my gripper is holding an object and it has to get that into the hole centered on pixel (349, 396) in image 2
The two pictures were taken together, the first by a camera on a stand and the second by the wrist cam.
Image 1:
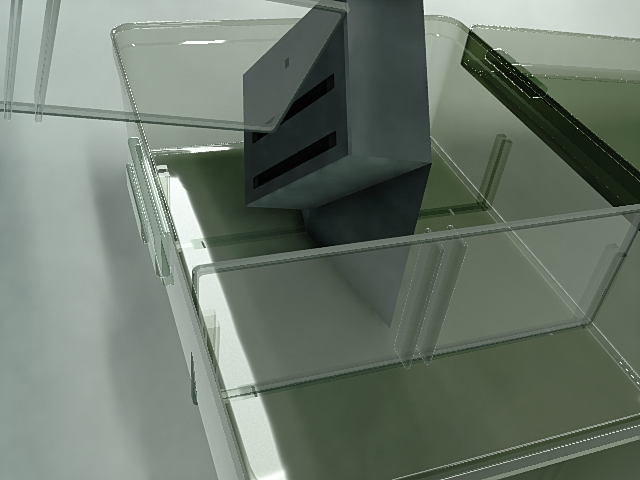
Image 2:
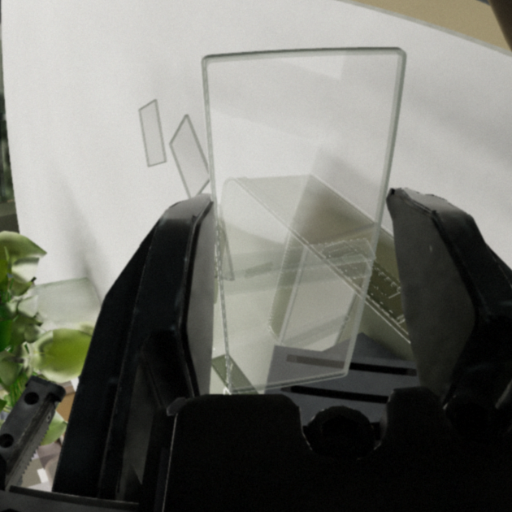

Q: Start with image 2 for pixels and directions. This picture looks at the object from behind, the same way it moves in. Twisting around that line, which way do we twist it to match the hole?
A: Clockwise.

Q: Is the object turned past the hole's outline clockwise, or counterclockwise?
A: counterclockwise

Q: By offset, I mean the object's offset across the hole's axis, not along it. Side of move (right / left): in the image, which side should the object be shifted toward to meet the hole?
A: Right

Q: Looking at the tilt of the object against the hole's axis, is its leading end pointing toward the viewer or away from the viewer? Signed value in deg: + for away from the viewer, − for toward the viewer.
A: -1

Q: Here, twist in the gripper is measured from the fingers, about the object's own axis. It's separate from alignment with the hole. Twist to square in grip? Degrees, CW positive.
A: +10°

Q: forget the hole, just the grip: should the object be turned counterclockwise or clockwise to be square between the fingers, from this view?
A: clockwise
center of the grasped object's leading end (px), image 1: [307, 75]
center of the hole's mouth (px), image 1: [288, 112]
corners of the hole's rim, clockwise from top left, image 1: [256, 129], [326, 79], [327, 91], [257, 140]
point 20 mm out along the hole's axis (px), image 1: [208, 103]
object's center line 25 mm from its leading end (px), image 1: [192, 60]
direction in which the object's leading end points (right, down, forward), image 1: [0.89, 0.01, 0.46]
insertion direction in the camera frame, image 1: [0.89, 0.03, 0.45]
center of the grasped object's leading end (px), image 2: [288, 384]
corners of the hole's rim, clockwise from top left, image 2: [291, 385], [407, 398], [407, 405], [290, 391]
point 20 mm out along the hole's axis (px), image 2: [359, 364]
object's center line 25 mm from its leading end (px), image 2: [292, 339]
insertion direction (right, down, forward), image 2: [0.04, 0.77, 0.63]
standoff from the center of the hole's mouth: 5 mm
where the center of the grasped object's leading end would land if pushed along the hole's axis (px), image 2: [287, 391]
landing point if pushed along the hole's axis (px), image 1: [328, 78]

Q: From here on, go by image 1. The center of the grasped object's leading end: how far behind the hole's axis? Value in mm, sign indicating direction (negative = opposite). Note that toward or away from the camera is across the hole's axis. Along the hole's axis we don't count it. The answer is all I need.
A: -19
